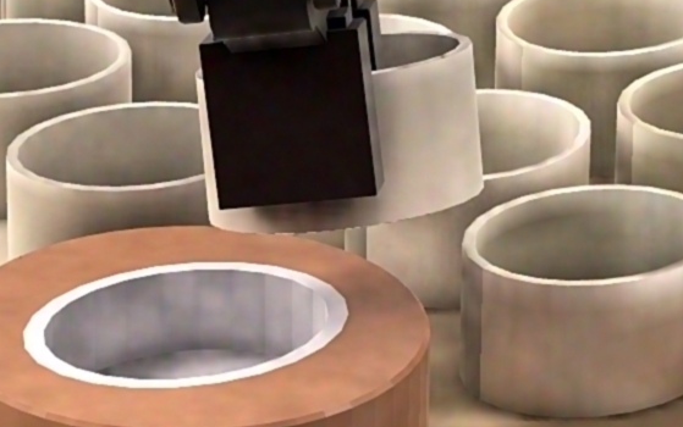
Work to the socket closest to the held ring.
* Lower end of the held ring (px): (346, 204)
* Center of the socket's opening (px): (186, 322)
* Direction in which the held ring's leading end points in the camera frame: [0.09, 0.98, 0.18]
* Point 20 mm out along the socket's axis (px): (185, 168)
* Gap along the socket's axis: 1.2 cm
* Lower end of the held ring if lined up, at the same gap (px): (185, 227)
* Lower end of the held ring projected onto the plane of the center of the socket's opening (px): (346, 299)

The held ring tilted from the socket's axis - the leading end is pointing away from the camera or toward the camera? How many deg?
Toward, 12°

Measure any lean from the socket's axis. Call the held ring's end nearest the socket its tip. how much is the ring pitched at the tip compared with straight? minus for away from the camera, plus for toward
+12°

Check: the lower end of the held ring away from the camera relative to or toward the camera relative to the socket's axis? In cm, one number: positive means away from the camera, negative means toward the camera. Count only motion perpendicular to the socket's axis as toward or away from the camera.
0.7

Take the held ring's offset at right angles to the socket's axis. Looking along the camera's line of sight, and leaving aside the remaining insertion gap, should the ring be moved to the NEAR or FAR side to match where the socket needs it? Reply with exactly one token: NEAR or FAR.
NEAR
